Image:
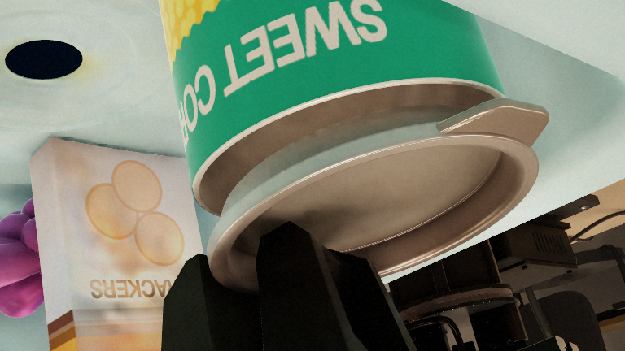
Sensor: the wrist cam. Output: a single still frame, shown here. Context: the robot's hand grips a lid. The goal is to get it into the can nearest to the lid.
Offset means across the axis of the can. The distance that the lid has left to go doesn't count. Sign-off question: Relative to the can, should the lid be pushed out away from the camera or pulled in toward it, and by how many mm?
In toward the camera, 3.5 mm
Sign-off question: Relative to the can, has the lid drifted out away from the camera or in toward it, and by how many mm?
Out away from the camera, 3.5 mm
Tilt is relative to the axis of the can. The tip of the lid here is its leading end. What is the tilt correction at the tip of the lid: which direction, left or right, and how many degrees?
Right, 3°
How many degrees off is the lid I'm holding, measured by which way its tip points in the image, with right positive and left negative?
-3°
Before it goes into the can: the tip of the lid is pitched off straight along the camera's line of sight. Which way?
Away from the lens
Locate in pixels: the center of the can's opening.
(353, 165)
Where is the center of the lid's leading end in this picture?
(361, 188)
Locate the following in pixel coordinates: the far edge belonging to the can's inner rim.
(365, 208)
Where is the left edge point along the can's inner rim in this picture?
(206, 206)
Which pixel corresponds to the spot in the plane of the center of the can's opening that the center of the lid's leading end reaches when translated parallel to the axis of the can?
(356, 171)
